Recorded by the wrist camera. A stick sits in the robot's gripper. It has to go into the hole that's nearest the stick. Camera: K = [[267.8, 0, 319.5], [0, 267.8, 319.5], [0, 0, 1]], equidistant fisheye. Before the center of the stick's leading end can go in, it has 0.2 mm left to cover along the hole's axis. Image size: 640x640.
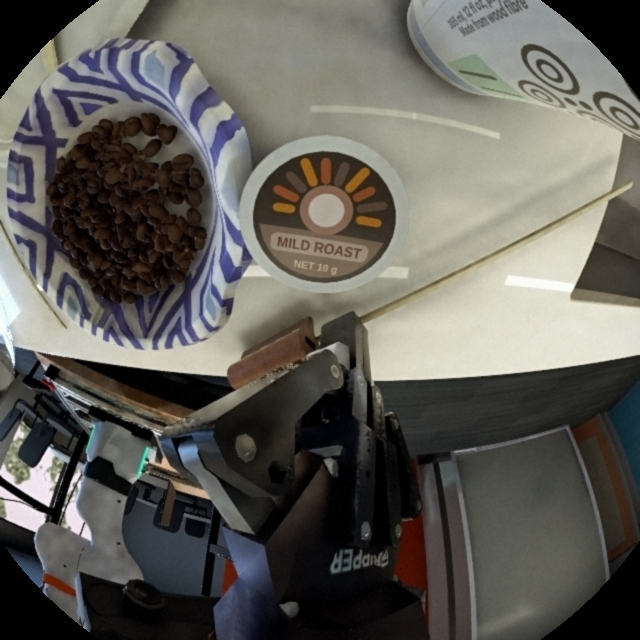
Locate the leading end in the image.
(317, 340)
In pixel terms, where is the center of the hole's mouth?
(310, 343)
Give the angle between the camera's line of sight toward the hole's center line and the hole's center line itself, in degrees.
62°
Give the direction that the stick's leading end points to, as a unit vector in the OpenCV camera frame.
[-0.81, 0.41, 0.41]
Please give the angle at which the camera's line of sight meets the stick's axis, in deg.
63°
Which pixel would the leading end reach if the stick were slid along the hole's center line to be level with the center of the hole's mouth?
(317, 340)
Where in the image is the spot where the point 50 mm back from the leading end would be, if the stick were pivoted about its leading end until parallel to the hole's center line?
(396, 300)
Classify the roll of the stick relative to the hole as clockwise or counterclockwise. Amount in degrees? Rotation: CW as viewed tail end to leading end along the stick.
Hard to tell from this view: somewhere between 10° clockwise and 34° counterclockwise. A closer look or another angle would help.
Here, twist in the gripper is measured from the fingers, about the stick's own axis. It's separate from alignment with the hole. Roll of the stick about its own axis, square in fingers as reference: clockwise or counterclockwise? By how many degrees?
Hard to tell from this view: probably between 1° counterclockwise and 45° counterclockwise. A closer look or another angle would help.
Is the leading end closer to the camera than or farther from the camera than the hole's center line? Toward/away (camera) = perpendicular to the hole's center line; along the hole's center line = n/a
Farther
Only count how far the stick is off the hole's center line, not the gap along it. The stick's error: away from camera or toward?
Away from the camera.
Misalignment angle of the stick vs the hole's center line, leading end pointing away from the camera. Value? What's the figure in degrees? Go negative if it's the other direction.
+1
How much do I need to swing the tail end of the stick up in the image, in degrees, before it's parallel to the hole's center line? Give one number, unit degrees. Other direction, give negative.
+1
